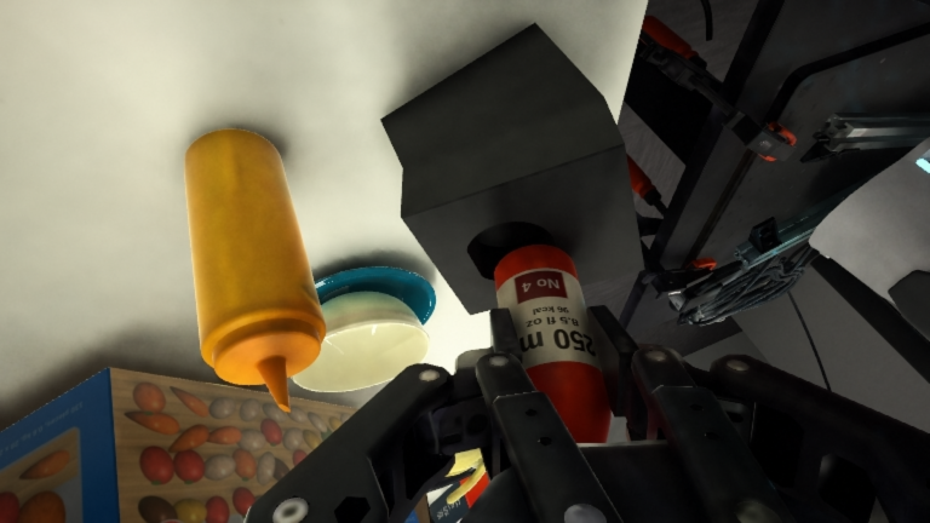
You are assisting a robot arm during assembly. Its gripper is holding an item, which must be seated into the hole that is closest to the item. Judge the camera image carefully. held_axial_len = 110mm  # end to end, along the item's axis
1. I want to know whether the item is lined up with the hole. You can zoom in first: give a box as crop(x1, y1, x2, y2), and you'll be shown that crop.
crop(360, 190, 680, 510)
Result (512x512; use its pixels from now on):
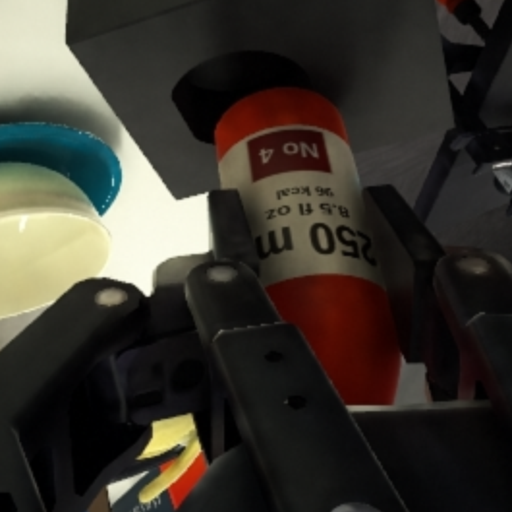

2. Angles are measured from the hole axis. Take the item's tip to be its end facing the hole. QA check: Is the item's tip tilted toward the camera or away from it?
The tip is tilted 3° away from the camera.

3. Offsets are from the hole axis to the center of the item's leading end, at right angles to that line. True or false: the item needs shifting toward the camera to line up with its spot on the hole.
True
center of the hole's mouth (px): (240, 101)
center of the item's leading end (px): (276, 126)
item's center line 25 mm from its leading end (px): (291, 206)
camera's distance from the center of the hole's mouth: 19.2 cm
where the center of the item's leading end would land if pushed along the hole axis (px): (274, 117)
